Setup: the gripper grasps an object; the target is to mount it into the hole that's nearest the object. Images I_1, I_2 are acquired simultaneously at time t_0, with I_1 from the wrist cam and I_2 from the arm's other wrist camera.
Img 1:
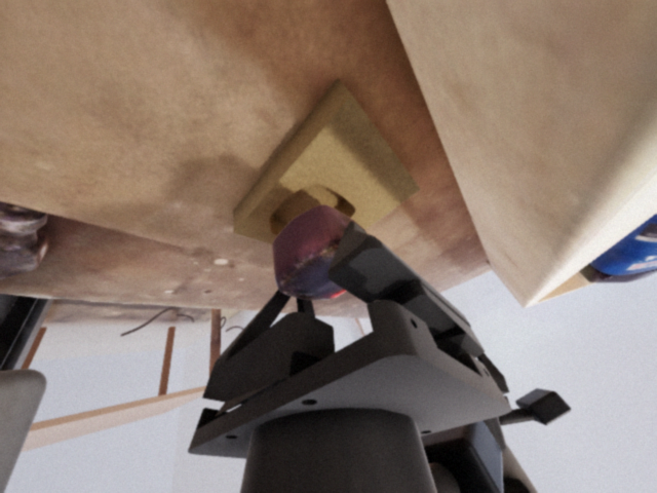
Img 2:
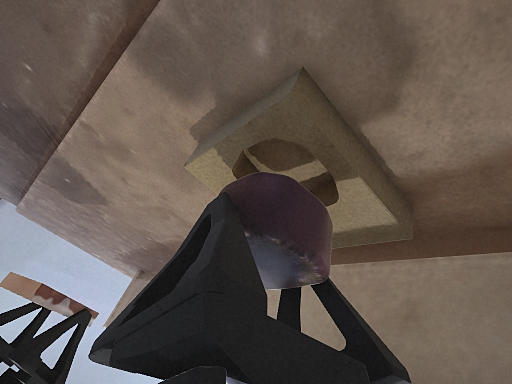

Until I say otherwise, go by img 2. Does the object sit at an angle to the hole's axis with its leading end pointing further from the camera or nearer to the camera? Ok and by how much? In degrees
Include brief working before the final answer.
If it were straight, the object would be seen about 58° from end-on
It's seen about 56° from end-on
Its tail end leans 58 - 56 = 2° nearer to the camera, so its leading end points further from the camera
Answer: Further, 2°
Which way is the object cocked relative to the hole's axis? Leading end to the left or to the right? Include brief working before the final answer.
Leading end at [272, 211]
30 mm back along its center line: [261, 257]
If it were straight, that would be at [255, 255]
The difference has a component of 6.5 px to the right
At about 1.88 px/mm, that's 6.5 / 1.88 = 3.5 mm
Its tail end leans asin(3.5 / 30) = 7° that way, so its leading end points to the left
Answer: Left
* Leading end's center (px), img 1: [320, 239]
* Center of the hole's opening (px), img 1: [314, 219]
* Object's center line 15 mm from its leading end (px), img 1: [324, 254]
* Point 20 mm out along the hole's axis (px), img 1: [319, 237]
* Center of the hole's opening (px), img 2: [282, 183]
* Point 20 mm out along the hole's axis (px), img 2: [272, 208]
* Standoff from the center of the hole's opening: 22.6 mm
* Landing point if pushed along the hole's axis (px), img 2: [282, 183]
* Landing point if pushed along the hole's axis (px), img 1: [313, 218]
